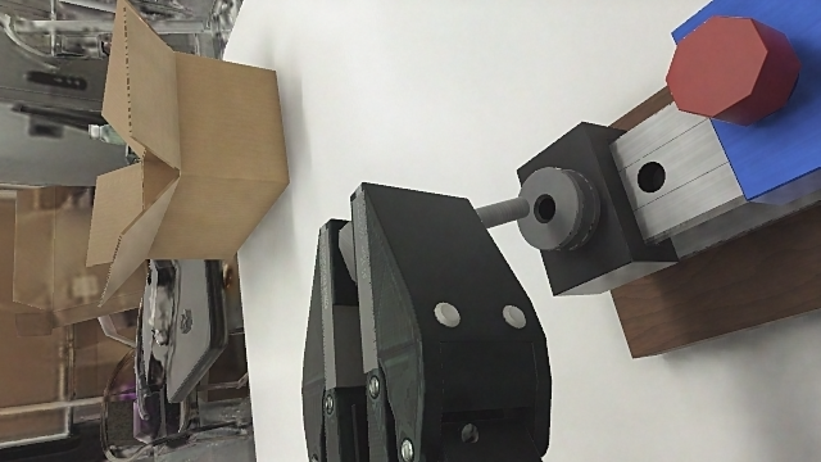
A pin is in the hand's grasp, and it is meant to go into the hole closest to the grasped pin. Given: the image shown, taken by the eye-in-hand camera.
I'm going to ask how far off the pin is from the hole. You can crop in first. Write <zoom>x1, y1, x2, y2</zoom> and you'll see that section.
<zoom>440, 150, 580, 290</zoom>
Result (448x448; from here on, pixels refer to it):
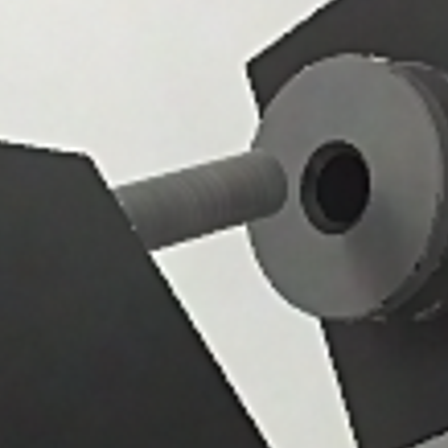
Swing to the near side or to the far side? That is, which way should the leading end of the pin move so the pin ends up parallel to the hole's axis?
near side
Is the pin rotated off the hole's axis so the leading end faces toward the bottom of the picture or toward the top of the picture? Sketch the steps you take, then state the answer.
Leading end at (267,181)
10 mm back along its center line: (188,203)
If it were straight, that would be at (181,174)
The difference has a component of 28.3 px toward the bottom of the picture
At about 11.91 px/mm, that's 28.3 / 11.91 = 2.4 mm
Its rear end leans asin(2.4 / 10) = 14° that way, so its leading end points toward the top of the picture
=> up
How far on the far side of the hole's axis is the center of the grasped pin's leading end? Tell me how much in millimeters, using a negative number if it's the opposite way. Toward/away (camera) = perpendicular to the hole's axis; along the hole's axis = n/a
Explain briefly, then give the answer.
Leading end at (267,181), hole at (334,187)
Gap along the axis ≈ 8.6 mm
Pushed straight in, it lands at (337,186)
Its miss has a component of 2.8 px to the near side
Scale that way ≈ 8.27 px/mm
Offset = 2.8 / 8.27 = 0.3 mm
=> -0.3
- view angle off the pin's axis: 42°
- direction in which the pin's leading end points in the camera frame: [0.78, -0.21, 0.59]
